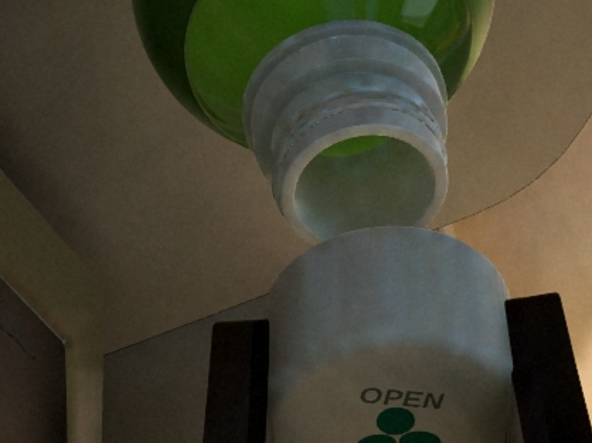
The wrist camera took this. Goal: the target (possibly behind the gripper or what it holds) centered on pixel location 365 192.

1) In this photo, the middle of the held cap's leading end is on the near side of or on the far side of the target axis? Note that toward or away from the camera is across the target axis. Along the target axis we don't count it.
near side
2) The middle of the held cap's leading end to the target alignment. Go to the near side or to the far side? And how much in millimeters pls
far side, 7.8 mm
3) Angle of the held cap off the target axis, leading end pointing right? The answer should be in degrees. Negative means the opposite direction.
7
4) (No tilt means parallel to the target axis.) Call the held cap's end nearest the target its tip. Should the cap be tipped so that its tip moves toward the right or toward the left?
Its tip should move toward the left.
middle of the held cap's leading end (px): [387, 309]
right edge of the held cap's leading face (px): [509, 291]
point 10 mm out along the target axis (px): [376, 238]
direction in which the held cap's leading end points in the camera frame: [-0.06, -0.67, 0.74]
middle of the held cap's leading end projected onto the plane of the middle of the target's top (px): [350, 153]
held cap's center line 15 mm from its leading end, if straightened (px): [409, 404]
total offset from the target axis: 7.8 mm
